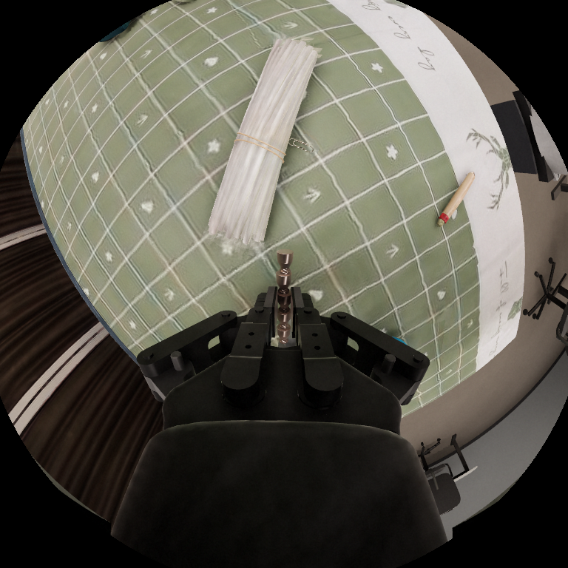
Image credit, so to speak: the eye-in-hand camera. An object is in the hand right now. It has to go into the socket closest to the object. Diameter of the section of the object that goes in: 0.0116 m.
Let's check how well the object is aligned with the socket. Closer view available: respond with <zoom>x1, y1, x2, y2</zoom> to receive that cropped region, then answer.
<zoom>220, 270, 320, 370</zoom>
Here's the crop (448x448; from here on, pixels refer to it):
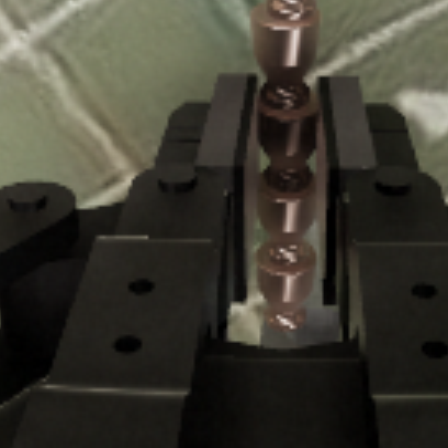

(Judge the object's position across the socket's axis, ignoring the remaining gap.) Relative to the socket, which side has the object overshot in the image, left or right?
Left

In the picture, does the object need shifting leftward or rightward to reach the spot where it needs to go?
It needs shifting rightward.

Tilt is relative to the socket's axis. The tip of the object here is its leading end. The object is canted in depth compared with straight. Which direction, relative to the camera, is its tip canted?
Away from the camera

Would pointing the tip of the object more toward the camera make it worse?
No

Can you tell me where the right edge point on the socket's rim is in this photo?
(347, 323)

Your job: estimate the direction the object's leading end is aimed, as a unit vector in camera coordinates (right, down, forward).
[-0.01, 0.90, 0.43]

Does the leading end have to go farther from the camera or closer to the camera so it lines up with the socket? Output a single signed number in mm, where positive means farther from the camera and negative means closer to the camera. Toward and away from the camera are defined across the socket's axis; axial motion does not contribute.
1.7

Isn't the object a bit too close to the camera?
Yes

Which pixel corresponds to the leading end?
(285, 319)

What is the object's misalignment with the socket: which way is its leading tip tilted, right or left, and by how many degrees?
Left, 5 degrees

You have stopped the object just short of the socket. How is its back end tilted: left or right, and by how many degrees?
Right, 5°

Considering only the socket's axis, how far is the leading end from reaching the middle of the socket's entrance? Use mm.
3.7 mm

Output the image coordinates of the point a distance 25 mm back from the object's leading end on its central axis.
(286, 213)

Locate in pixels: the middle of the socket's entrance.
(316, 326)
